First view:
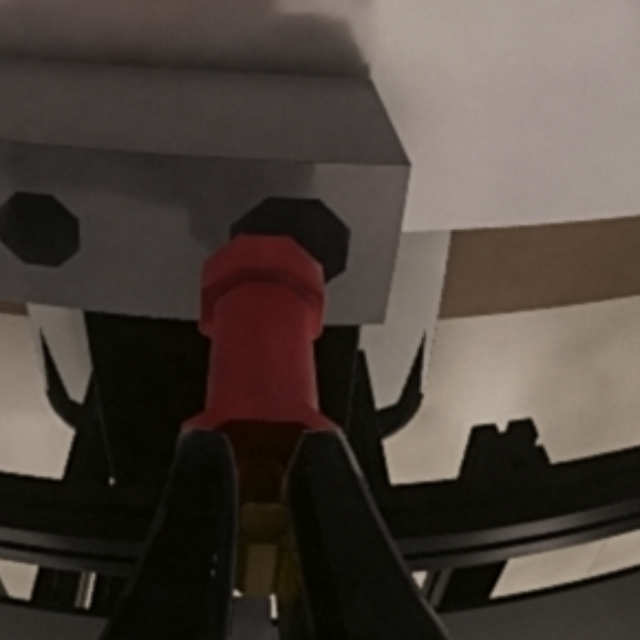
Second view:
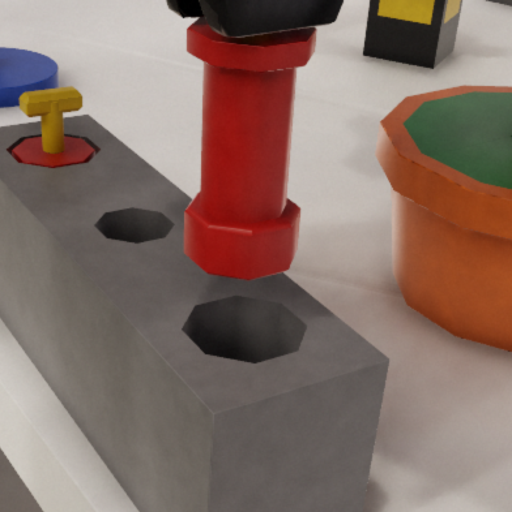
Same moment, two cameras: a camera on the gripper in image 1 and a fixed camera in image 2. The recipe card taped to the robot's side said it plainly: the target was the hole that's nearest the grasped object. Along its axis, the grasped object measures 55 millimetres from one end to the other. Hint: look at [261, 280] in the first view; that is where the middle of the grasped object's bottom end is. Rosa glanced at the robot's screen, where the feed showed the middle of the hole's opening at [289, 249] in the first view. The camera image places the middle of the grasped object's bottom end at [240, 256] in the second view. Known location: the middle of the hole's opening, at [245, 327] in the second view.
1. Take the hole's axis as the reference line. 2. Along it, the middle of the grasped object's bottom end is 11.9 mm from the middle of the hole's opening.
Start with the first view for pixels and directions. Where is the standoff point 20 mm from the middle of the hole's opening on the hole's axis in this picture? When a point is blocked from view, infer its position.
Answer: [294, 318]

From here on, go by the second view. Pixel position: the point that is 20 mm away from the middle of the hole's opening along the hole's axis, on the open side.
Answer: [252, 228]

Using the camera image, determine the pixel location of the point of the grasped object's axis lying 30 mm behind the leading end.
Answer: [249, 90]

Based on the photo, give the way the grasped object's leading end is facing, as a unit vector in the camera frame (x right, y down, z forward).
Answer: [-0.04, 0.82, 0.57]

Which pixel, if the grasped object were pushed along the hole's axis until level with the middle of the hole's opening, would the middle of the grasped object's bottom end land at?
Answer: [237, 312]

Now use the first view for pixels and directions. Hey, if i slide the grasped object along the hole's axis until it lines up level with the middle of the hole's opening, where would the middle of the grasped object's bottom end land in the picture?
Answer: [260, 241]

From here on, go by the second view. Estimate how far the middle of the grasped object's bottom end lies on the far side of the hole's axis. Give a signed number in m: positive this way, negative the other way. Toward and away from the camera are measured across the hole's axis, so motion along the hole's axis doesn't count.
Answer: 0.0051

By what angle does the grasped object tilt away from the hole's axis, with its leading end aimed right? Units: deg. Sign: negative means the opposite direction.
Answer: 1

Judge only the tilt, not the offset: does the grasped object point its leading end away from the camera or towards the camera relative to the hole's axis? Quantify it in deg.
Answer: 0°

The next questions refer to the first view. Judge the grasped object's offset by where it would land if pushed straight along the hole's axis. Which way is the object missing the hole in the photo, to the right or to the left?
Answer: It's missing it to the left.

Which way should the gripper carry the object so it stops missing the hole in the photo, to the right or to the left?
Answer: It should carry it to the right.

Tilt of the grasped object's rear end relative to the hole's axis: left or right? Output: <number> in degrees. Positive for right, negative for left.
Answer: -1

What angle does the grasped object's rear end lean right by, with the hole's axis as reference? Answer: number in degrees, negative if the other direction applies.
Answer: -1
